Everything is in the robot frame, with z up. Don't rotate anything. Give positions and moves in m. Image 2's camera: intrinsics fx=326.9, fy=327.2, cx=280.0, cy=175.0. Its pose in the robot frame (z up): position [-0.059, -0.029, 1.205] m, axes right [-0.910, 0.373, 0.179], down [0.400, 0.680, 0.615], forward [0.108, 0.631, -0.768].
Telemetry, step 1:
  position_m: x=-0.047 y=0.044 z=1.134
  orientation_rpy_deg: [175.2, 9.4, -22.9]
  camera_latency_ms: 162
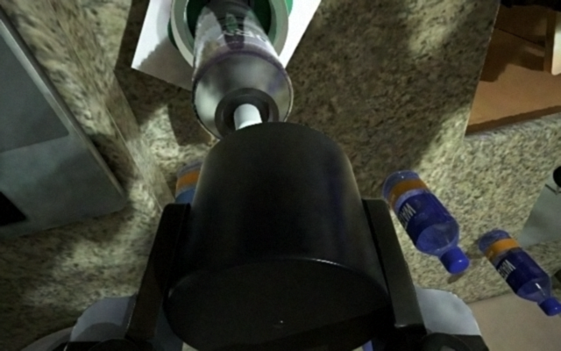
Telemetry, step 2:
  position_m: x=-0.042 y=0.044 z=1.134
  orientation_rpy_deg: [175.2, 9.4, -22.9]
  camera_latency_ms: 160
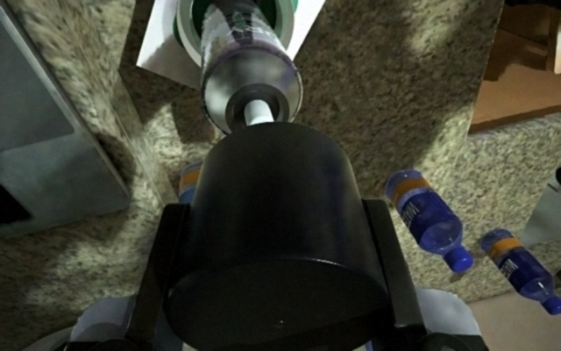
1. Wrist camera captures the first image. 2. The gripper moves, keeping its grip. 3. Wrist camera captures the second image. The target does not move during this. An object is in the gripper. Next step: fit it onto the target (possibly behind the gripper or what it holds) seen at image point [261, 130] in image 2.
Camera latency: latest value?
160 ms
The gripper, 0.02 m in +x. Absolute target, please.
x=-0.022 y=0.044 z=1.134
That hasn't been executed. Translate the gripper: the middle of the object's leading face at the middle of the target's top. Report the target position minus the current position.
x=0.000 y=0.000 z=-0.038
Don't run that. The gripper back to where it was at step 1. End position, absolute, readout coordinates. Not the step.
x=-0.047 y=0.044 z=1.134
